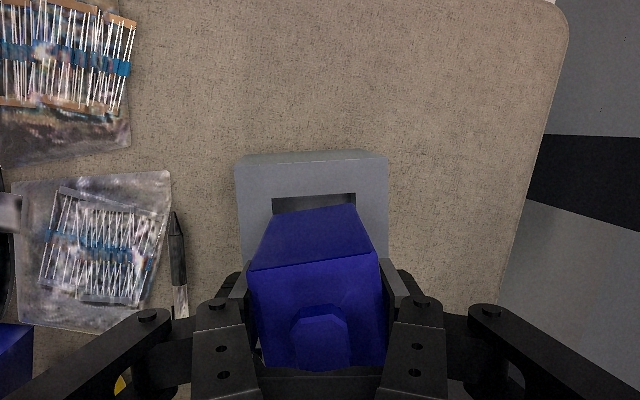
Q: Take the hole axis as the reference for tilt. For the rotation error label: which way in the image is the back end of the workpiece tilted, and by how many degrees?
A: Left, 6°
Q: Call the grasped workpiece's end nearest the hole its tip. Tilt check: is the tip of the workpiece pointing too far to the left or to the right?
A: right
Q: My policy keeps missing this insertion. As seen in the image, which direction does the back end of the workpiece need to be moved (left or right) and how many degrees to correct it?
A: Right, 6 degrees
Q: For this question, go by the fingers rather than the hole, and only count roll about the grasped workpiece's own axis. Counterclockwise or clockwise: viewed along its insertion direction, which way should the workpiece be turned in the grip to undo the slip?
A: It should be turned clockwise in the grip.
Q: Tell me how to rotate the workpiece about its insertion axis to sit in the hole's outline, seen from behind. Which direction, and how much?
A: Clockwise, 6 degrees
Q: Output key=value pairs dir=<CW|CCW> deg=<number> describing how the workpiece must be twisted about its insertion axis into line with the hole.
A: dir=CW deg=6
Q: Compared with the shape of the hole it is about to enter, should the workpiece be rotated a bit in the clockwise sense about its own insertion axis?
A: Yes
